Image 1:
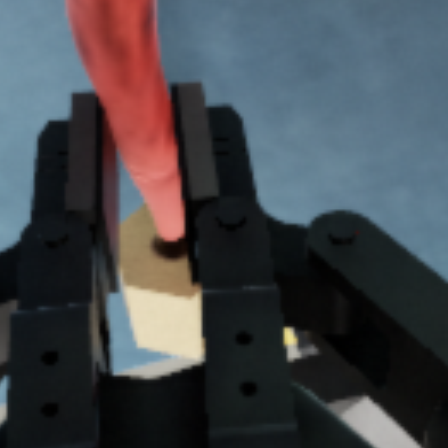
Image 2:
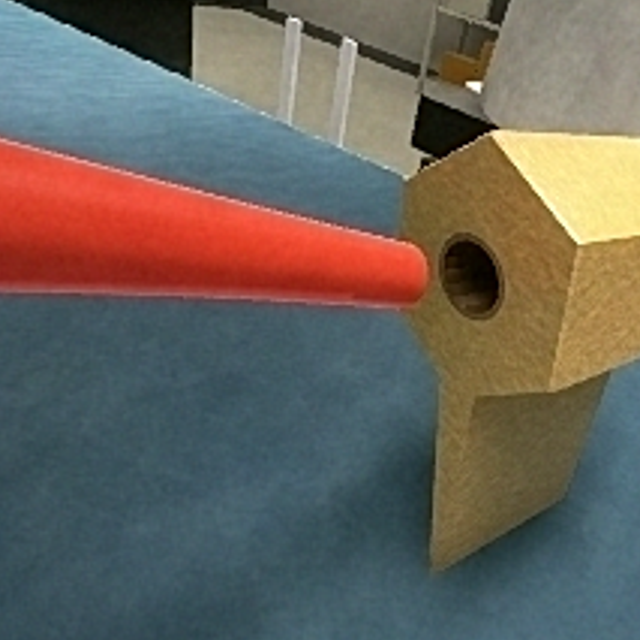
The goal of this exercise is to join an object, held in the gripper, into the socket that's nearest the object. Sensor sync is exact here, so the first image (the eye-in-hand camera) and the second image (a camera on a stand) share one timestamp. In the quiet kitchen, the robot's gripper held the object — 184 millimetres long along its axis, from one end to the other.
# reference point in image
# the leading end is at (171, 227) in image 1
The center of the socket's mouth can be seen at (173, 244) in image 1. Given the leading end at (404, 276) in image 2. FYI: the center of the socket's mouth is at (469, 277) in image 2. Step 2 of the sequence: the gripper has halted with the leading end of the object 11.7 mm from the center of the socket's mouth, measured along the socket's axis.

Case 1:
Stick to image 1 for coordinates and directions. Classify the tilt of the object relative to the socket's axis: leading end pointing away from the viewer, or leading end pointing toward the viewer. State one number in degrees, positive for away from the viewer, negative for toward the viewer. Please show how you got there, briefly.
If it were straight, the object would be seen about 34° from end-on
It's seen about 19° from end-on
Its rear end leans 34 - 19 = 15° toward the viewer, so its leading end points away from the viewer
So: 15
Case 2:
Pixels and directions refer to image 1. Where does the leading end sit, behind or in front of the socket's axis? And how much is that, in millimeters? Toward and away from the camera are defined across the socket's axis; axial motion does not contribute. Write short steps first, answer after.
Image 1: leading end at (171, 227), socket at (173, 244)
Image 2: leading end at (404, 276), socket at (469, 277)
Let g be the gap along the axis, d the offset away from image 1's camera, and s the offset to the right in image 1
s ≈ 0.0 mm
In image 1 it looks 4.9 mm out along the axis: 0.55 g + 0.84 d = 4.9
In image 2 it looks -1.5 mm across the axis (down is positive): 0.82 d - 0.57 s = -1.5
Solving: g = 11.7 mm, d = -1.8 mm
So: 1.8 mm in front
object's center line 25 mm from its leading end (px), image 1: (165, 196)
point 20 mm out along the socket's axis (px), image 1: (168, 204)
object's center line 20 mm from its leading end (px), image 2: (258, 253)
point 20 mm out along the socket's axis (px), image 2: (343, 298)
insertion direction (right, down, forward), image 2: [0.72, -0.17, 0.67]
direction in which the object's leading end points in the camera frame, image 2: [0.62, 0.06, 0.78]
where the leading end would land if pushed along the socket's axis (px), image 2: (473, 265)
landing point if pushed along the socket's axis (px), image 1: (173, 249)
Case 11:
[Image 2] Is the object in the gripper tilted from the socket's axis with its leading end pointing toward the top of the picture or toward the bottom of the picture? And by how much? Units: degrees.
12° down
